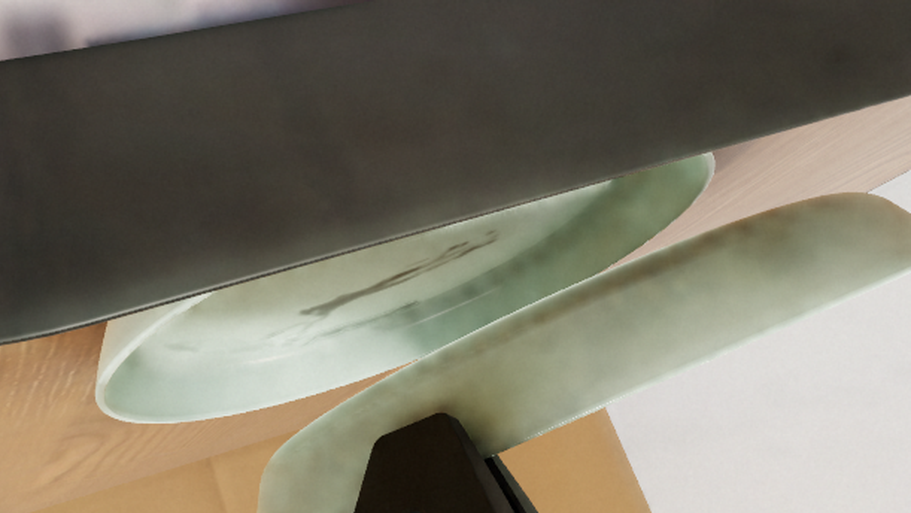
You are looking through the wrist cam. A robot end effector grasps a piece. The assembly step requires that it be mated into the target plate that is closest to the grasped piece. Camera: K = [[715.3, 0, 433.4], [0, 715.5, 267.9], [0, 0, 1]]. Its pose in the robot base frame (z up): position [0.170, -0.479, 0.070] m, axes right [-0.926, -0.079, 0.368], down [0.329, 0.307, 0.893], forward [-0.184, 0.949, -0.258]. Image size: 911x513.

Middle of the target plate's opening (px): (422, 308)
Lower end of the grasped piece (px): (554, 340)
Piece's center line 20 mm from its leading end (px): (585, 406)
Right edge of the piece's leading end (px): (820, 222)
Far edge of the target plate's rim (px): (453, 344)
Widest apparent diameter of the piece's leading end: 625 px
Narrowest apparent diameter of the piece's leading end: 73 px
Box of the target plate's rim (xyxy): [106, 143, 707, 421]
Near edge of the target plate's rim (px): (348, 223)
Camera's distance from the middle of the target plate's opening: 21.9 cm
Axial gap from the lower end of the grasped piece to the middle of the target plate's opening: 0.0254 m
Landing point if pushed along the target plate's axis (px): (518, 259)
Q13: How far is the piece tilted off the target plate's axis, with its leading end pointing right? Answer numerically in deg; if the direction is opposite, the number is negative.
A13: -1
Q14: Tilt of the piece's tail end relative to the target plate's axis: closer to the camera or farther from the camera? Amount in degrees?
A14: 0 degrees
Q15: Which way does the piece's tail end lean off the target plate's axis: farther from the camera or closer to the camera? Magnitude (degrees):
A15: 0 degrees
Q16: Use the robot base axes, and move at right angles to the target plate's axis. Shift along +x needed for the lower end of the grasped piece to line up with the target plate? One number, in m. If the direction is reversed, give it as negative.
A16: +0.0288
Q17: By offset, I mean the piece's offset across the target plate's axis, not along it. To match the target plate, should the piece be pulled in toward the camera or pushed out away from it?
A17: Pushed out
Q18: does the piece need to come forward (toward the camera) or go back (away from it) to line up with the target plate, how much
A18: back, 10.2 mm
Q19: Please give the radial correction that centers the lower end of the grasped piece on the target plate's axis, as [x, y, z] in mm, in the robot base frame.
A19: [28.8, 17.2, 0.0]
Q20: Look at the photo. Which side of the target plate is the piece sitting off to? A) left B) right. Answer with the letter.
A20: B
